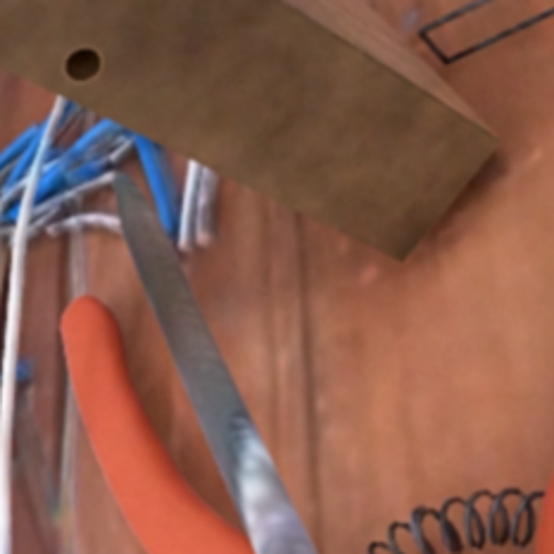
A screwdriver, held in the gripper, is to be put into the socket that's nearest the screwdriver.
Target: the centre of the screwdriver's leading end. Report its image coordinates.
[122, 182]
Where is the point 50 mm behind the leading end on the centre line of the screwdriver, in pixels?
[262, 492]
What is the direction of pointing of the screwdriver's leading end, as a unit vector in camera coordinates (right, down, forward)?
[-0.39, -0.55, 0.74]
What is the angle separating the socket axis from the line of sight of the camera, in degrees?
27 degrees
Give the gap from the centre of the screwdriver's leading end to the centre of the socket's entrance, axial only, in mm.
34 mm
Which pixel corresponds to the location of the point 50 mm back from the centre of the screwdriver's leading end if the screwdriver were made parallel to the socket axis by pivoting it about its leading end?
[258, 499]
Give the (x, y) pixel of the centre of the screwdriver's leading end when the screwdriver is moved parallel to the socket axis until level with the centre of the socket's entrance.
[73, 57]
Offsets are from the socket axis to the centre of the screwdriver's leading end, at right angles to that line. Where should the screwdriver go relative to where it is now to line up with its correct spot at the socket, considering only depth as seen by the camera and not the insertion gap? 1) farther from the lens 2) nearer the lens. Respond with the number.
1
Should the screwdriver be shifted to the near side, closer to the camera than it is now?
No
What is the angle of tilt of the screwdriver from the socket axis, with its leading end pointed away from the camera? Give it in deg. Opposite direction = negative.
1
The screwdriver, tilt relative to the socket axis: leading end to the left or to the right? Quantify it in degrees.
Left, 1 degree
